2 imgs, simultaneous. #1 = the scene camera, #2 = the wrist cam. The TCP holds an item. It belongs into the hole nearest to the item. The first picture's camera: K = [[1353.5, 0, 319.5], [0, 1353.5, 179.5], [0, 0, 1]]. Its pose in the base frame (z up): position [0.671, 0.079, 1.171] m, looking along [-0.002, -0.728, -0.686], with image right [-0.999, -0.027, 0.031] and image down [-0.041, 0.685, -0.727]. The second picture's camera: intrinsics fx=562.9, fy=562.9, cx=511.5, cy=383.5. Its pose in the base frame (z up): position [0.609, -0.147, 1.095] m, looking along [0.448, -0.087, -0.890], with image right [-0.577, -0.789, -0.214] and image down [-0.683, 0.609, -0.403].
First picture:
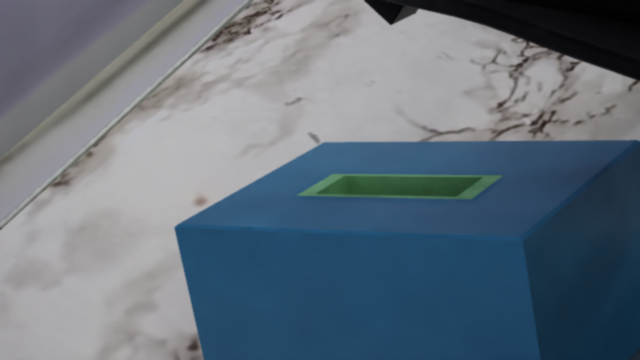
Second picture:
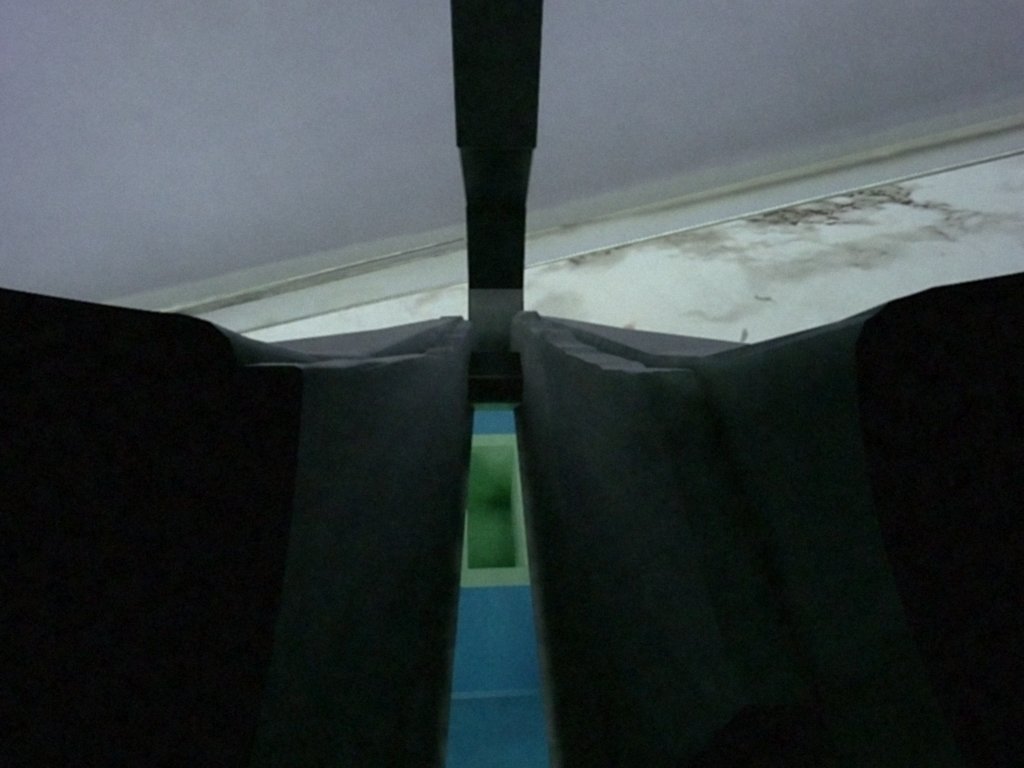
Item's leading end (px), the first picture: [403, 19]
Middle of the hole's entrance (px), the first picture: [397, 185]
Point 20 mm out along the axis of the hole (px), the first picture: [382, 98]
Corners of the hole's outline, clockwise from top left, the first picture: [314, 193], [344, 175], [483, 177], [456, 196]
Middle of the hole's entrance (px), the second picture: [493, 500]
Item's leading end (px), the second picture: [495, 410]
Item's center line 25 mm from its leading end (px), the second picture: [496, 292]
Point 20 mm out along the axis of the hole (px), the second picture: [494, 441]
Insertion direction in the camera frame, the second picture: [-0.04, 0.77, 0.64]
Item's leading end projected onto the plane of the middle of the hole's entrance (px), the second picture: [492, 531]
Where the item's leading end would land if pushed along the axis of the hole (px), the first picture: [431, 186]
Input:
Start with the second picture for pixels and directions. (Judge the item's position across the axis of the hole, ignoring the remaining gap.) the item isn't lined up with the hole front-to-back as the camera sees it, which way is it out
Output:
forward, toward the camera
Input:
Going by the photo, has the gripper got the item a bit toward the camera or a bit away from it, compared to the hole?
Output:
A bit toward the camera, 8.8 mm.
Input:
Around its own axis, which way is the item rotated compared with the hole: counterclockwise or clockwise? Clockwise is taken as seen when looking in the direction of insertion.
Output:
Clockwise
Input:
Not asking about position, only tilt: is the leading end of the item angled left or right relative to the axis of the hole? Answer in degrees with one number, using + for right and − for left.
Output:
1
